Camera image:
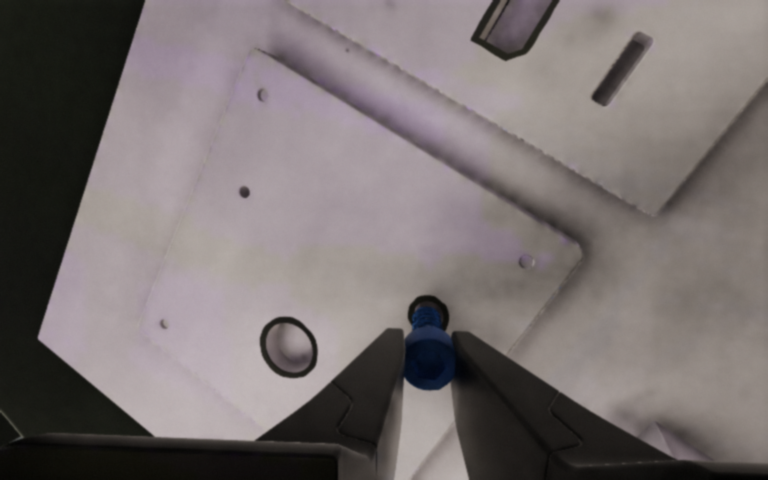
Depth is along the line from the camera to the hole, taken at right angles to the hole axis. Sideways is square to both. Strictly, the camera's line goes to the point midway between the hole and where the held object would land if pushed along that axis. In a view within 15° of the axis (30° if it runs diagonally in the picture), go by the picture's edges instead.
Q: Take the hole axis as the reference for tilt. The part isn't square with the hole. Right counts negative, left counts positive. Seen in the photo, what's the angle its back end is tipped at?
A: -12°
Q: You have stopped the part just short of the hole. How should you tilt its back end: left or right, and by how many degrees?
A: Left, 12°
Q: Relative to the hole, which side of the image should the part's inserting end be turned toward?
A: Right
